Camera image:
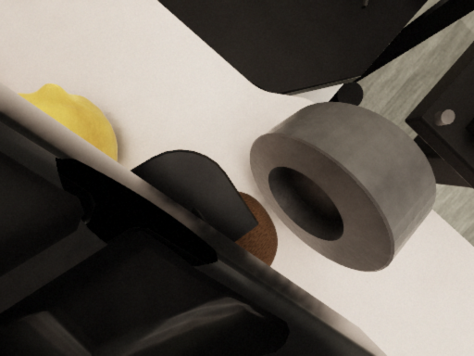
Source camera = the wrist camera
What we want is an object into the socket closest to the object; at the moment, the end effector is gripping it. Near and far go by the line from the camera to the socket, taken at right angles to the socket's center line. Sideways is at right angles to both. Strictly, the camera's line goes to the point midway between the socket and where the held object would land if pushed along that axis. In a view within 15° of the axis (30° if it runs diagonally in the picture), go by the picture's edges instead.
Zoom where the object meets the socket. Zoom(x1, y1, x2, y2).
zoom(210, 110, 370, 270)
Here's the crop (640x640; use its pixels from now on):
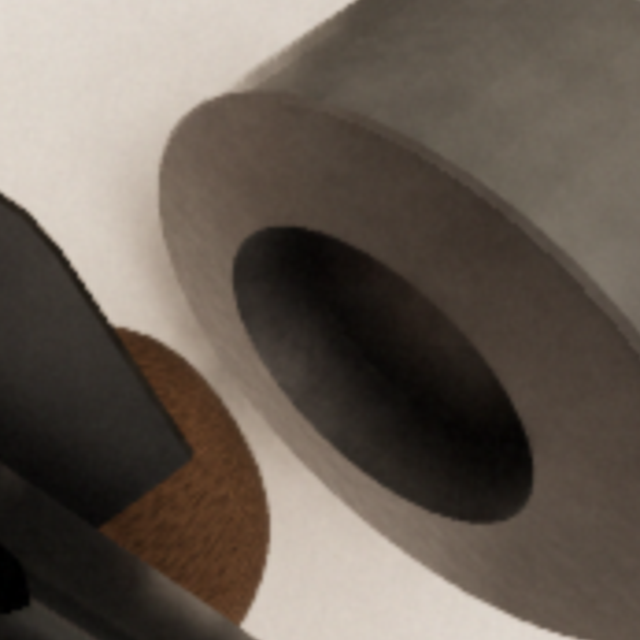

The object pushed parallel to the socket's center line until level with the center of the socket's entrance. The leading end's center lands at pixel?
(313, 339)

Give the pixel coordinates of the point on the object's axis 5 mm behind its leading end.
(195, 433)

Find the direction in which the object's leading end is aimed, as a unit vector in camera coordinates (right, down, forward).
[0.85, -0.51, 0.15]

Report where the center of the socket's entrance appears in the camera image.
(357, 376)

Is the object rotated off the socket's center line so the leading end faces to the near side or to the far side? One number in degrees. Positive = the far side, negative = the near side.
-5.8

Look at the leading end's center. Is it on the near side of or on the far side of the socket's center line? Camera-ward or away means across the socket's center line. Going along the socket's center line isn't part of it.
Far side

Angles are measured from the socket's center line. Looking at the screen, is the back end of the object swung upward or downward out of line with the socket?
upward

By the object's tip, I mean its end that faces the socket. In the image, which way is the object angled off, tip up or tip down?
Tip down

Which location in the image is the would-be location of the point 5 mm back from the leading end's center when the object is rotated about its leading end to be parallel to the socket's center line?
(198, 436)

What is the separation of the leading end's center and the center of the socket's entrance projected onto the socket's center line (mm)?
19 mm

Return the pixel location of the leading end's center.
(223, 415)
